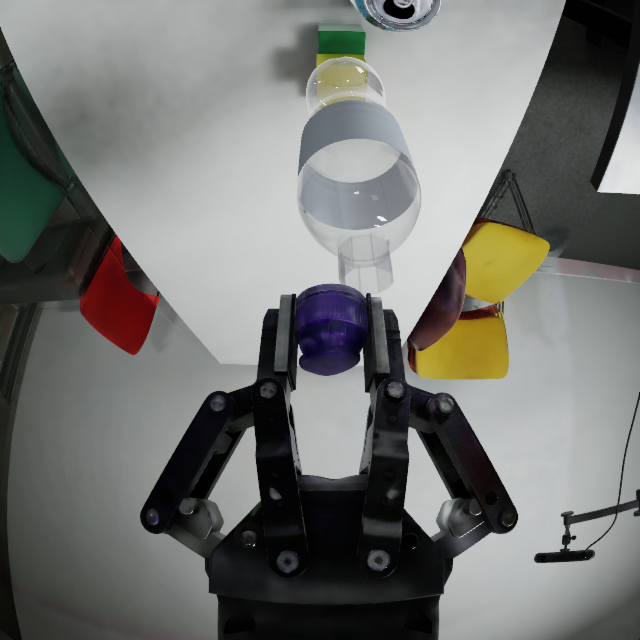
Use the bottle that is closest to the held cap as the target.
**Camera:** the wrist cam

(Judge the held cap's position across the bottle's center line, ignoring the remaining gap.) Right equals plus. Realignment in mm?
16.9 mm

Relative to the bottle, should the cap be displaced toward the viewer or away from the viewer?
Away from the viewer

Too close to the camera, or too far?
Too close.

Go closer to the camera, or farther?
Farther.

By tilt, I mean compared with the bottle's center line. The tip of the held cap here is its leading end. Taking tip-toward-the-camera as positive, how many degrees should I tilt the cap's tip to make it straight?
6 degrees

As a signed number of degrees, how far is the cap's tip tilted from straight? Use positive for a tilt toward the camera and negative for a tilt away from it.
-6°

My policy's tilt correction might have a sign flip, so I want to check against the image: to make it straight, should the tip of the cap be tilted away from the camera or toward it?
The tip should be tilted toward the camera.
